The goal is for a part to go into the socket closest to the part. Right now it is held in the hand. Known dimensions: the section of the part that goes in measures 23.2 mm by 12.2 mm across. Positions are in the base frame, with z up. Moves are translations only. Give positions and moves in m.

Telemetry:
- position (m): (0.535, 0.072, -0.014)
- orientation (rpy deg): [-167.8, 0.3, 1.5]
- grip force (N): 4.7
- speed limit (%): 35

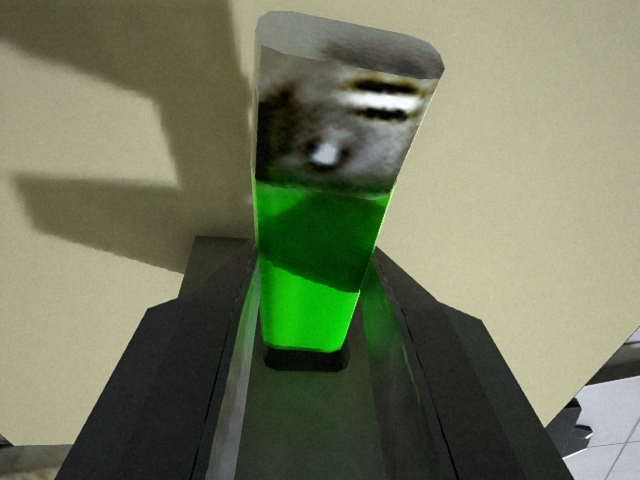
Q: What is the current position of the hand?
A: (0.535, 0.072, -0.014)
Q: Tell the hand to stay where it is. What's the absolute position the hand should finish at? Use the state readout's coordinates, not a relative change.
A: (0.535, 0.072, -0.014)
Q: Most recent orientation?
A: [-167.8, 0.3, 1.5]
